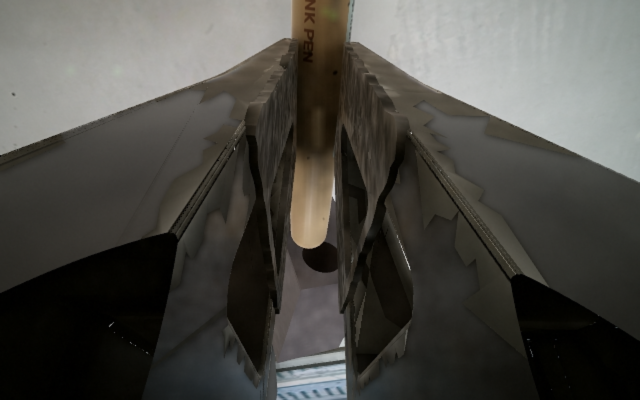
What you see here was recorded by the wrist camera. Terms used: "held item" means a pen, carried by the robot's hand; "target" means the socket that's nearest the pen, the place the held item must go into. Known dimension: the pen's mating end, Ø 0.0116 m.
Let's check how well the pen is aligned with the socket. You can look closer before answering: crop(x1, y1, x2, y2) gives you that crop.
crop(220, 140, 450, 370)
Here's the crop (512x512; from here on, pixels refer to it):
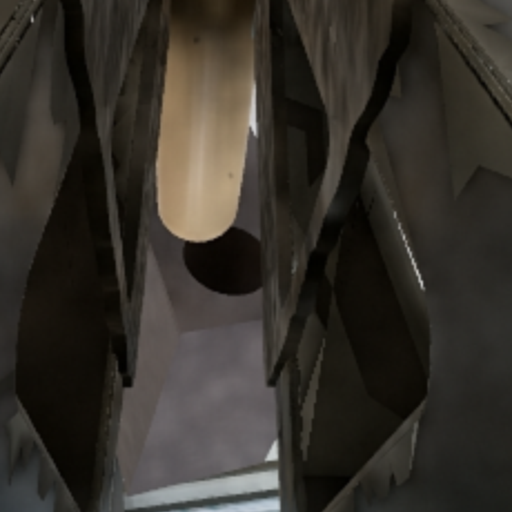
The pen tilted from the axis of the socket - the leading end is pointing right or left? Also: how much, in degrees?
right, 10 degrees
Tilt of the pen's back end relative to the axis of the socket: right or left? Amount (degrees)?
left, 10 degrees
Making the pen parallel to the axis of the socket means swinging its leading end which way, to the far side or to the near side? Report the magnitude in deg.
far side, 3 degrees
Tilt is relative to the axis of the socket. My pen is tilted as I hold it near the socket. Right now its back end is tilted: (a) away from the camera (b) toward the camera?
a
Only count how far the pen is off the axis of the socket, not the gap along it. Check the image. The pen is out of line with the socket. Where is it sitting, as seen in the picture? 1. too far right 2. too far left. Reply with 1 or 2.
2
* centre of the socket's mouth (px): (227, 258)
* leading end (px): (196, 228)
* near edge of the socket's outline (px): (217, 292)
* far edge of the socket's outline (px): (236, 227)
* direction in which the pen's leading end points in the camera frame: [-0.07, 0.81, 0.58]
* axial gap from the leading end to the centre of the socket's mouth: 4.3 mm
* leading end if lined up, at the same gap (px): (234, 237)
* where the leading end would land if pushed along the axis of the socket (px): (189, 249)
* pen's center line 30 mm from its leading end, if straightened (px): (252, 43)
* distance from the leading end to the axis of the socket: 5.3 mm
